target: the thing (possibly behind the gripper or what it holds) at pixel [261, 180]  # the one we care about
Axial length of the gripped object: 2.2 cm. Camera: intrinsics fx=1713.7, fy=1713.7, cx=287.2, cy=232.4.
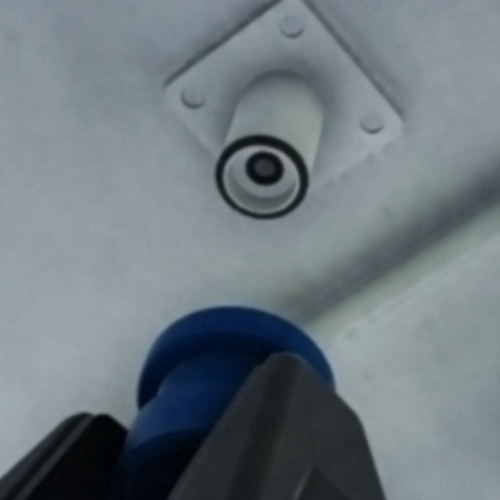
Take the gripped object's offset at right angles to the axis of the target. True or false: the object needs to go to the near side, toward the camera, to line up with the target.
True
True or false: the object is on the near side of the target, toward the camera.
False
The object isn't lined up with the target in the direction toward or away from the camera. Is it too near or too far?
Too far
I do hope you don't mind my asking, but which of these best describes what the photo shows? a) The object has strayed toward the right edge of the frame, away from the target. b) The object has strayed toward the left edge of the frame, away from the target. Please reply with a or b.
a
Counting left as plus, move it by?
3 mm
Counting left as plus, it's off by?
-3 mm
